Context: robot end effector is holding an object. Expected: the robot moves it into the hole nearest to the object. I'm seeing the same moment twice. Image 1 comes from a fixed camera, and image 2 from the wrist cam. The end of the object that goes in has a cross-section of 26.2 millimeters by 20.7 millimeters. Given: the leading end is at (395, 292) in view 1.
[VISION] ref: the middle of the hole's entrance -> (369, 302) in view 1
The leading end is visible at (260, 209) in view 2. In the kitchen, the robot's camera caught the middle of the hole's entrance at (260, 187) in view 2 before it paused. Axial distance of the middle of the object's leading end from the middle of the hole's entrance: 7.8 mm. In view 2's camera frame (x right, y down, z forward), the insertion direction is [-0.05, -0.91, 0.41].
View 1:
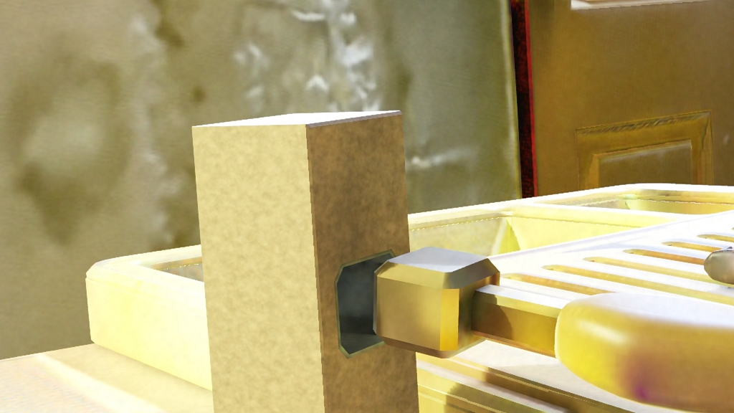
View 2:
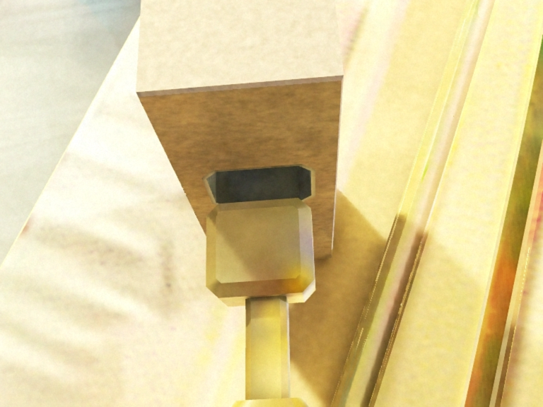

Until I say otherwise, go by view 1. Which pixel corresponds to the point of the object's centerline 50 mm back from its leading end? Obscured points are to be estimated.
(585, 327)
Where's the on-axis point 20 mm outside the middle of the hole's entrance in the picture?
(439, 307)
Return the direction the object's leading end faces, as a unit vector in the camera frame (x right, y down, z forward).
[-0.83, -0.12, 0.54]
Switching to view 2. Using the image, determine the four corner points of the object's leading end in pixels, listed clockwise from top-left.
(210, 202), (304, 195), (306, 215), (222, 221)
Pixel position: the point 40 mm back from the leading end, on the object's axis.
(268, 370)
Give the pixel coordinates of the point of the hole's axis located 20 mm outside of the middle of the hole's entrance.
(263, 258)
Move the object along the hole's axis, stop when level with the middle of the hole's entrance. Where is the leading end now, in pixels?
(259, 182)
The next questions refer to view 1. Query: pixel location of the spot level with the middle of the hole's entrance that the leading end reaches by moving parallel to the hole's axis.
(369, 290)
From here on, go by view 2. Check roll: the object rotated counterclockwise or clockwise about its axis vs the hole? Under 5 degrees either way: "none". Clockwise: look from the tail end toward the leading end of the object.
none
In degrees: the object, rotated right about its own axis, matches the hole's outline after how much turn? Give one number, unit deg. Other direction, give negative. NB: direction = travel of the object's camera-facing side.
+1
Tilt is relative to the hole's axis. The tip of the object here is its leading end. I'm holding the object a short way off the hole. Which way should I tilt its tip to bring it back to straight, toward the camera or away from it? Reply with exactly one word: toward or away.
away
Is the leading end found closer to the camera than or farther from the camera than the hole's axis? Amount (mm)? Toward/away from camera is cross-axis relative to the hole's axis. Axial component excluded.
Closer, 3.1 mm
